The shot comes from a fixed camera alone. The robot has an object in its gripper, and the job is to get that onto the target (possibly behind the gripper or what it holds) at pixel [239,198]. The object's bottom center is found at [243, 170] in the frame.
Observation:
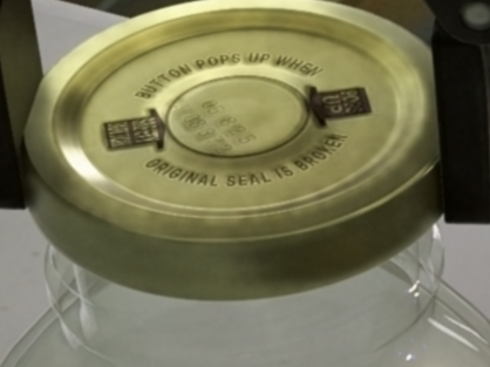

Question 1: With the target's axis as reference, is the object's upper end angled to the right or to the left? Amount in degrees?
1° left
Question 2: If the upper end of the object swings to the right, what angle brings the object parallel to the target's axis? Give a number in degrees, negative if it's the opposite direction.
1
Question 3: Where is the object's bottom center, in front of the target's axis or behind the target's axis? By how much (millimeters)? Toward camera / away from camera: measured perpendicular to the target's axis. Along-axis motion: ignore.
0 mm
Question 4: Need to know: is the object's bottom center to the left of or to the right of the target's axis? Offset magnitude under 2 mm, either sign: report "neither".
neither
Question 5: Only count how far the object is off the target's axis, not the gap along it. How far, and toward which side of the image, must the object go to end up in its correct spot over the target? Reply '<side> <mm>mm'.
left 1mm
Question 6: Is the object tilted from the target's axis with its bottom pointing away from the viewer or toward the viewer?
away
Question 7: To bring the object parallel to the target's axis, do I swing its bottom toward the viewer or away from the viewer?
toward
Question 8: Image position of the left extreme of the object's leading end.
[25, 188]
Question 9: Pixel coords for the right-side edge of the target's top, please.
[429, 186]
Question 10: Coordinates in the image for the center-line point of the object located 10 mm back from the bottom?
[238, 115]
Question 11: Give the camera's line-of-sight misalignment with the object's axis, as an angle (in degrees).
55
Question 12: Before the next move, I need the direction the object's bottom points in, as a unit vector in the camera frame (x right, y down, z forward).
[0.07, 0.82, 0.56]
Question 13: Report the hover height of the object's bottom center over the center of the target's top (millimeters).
5
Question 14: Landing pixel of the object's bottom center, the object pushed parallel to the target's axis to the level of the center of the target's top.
[245, 199]
